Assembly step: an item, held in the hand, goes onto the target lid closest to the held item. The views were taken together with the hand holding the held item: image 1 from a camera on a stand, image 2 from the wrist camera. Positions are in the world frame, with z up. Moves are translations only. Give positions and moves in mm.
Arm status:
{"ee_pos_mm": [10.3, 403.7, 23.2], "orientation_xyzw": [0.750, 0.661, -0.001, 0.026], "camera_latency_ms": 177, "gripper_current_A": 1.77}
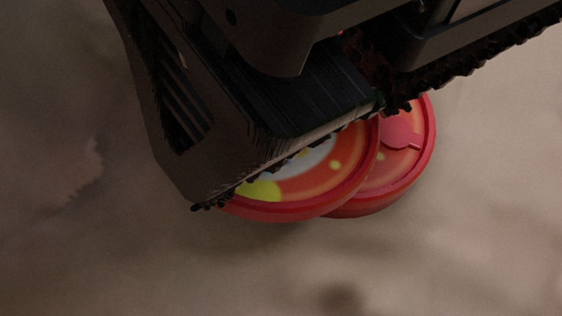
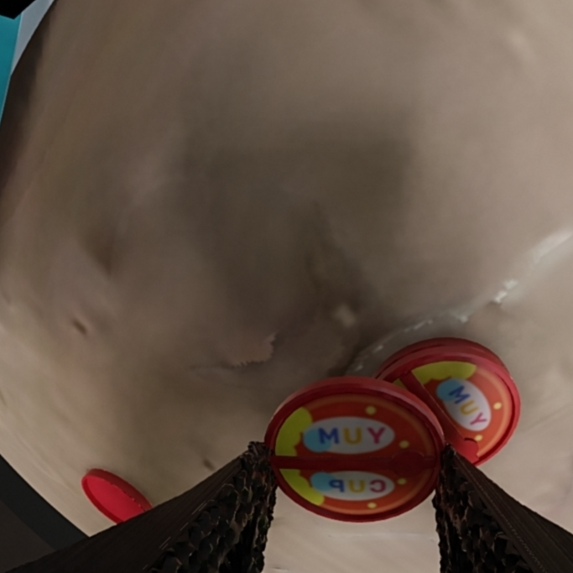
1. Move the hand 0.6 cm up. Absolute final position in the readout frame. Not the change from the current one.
[10.3, 403.7, 29.2]
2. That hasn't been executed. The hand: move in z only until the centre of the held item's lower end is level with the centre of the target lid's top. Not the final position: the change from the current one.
[0.0, 0.0, -13.4]
